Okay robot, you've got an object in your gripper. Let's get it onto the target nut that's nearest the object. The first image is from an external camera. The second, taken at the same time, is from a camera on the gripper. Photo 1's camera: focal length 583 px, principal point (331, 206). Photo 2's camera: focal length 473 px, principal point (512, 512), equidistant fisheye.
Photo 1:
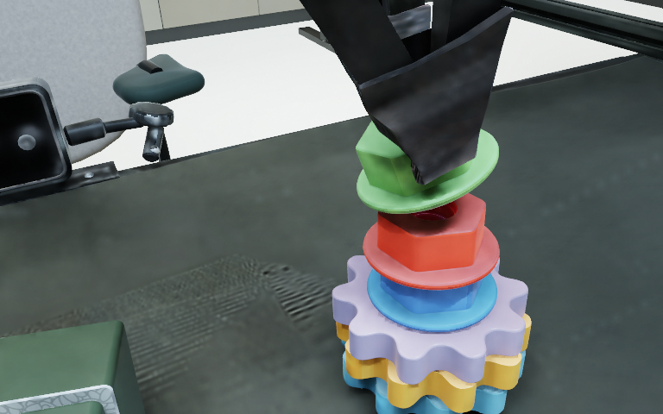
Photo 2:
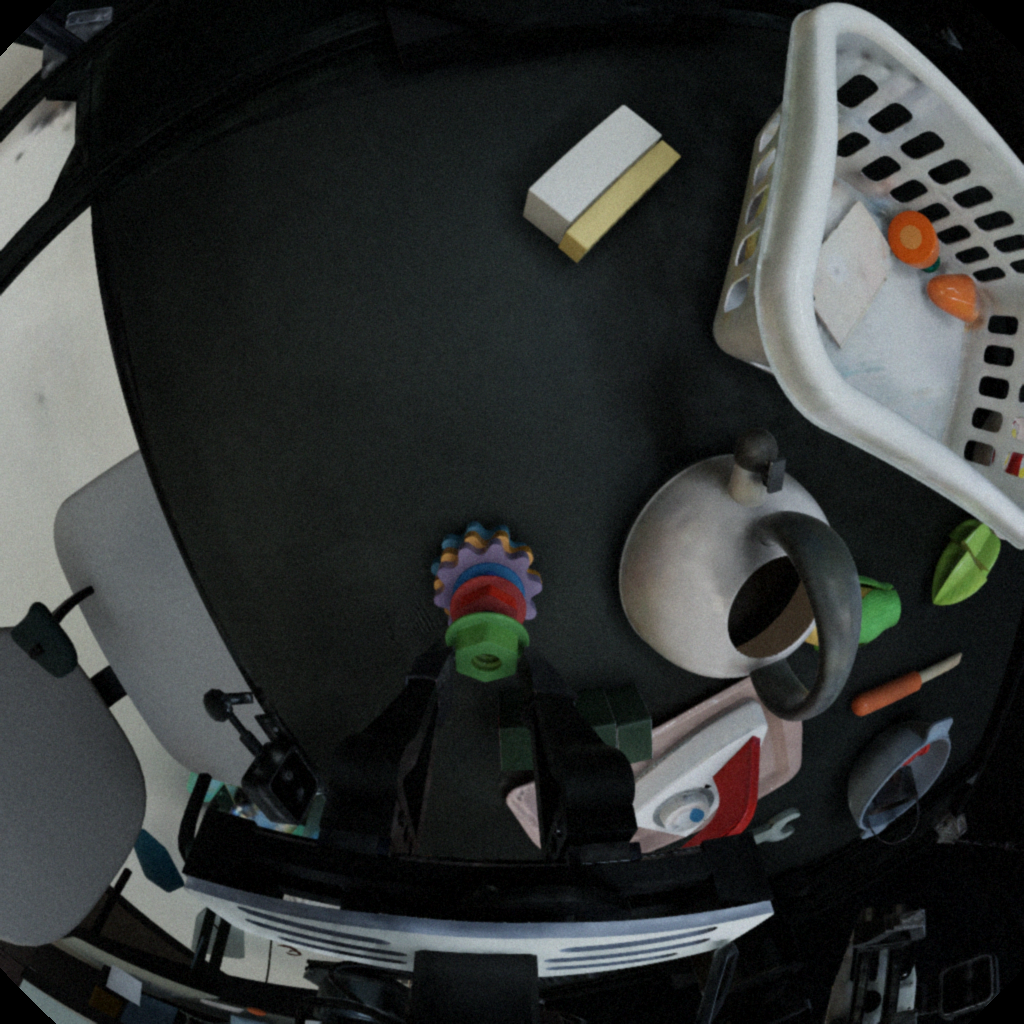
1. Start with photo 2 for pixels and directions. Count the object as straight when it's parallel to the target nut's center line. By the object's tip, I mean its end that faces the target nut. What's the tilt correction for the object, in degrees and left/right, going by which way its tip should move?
2° left
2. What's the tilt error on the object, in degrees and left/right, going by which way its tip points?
2° right
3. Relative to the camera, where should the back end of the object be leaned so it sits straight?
Toward the camera
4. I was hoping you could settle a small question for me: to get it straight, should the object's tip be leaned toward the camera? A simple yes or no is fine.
No
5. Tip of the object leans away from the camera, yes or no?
No
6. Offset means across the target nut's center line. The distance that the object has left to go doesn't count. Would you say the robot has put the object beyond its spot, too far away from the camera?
Yes
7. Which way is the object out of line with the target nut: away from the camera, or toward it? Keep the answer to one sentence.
It is out of line away from the camera.
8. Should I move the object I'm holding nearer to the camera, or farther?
I should move it nearer.
